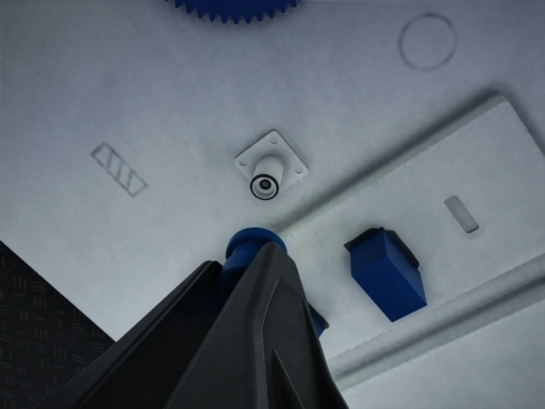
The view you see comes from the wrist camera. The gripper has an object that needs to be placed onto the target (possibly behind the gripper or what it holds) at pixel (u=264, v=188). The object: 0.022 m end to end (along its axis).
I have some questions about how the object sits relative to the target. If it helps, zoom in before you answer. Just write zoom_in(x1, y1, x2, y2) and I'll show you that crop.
zoom_in(190, 140, 360, 310)
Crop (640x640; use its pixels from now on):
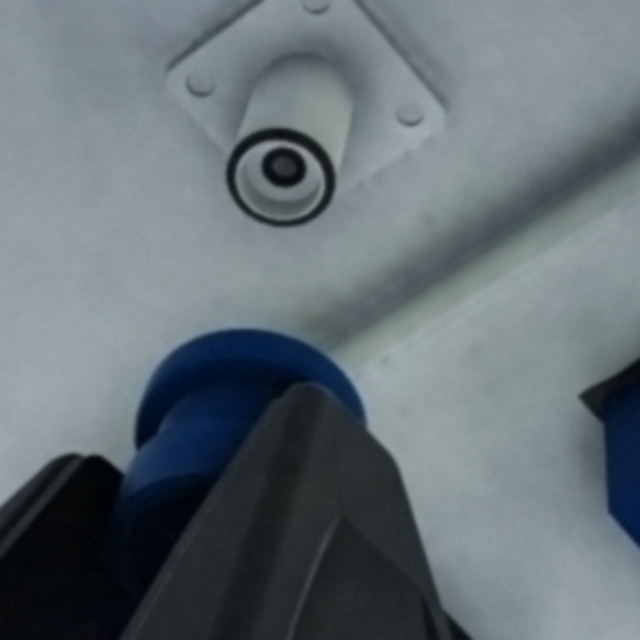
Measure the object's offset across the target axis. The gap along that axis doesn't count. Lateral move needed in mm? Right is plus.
-2.8 mm
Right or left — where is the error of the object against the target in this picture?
Right
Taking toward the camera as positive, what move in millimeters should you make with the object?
1.5 mm
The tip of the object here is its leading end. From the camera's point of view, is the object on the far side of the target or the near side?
The far side
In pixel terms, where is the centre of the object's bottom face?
[254, 421]
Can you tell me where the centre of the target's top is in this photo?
[280, 181]
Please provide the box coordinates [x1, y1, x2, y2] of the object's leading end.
[142, 324, 368, 513]
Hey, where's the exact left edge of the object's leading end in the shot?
[143, 390]
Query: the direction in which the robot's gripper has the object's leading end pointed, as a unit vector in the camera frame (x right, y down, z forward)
[0.13, -0.49, 0.86]
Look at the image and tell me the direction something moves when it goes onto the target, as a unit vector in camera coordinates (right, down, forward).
[0.12, -0.48, 0.87]
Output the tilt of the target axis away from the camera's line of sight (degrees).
28.3
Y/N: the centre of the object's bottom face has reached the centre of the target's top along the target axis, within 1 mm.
No
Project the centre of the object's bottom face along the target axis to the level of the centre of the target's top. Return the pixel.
[310, 207]
